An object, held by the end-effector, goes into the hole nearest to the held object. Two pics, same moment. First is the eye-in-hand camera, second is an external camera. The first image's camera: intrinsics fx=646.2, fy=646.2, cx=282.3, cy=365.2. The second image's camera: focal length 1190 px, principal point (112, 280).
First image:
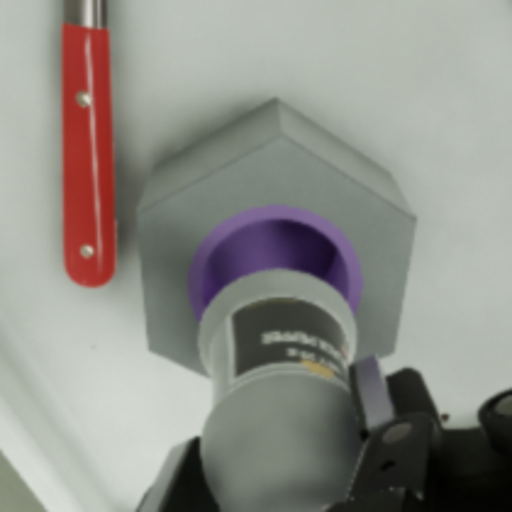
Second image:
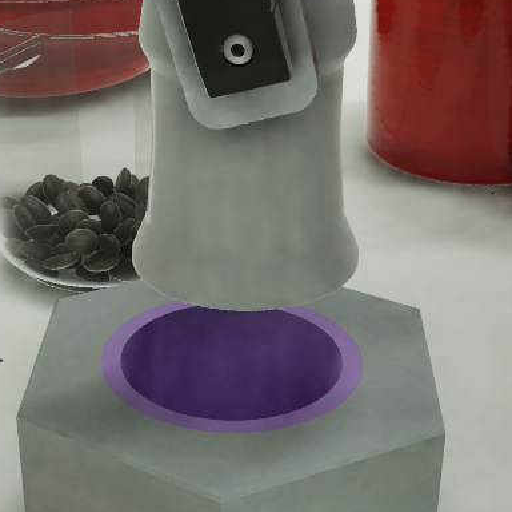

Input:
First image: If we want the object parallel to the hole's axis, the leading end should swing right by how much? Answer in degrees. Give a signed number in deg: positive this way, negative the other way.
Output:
0

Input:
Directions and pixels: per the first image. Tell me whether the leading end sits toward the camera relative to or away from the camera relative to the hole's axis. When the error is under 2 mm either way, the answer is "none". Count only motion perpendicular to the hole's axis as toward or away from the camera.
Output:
Away

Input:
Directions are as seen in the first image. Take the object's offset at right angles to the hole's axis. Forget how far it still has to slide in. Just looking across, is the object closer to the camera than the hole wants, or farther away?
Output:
farther away
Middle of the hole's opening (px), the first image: (275, 289)
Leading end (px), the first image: (277, 338)
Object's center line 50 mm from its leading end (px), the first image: (288, 460)
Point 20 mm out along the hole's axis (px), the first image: (278, 322)
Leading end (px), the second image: (244, 258)
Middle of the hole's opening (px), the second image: (230, 357)
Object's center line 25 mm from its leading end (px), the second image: (245, 139)
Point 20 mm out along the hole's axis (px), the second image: (231, 272)
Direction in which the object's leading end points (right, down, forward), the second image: [0.04, 0.89, 0.46]
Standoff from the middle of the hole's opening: 23.9 mm
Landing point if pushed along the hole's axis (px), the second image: (242, 362)
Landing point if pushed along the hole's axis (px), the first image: (274, 298)

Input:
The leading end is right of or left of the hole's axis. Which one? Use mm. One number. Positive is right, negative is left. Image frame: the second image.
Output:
2.5

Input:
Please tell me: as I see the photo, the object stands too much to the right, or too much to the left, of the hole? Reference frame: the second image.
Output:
Too much to the right
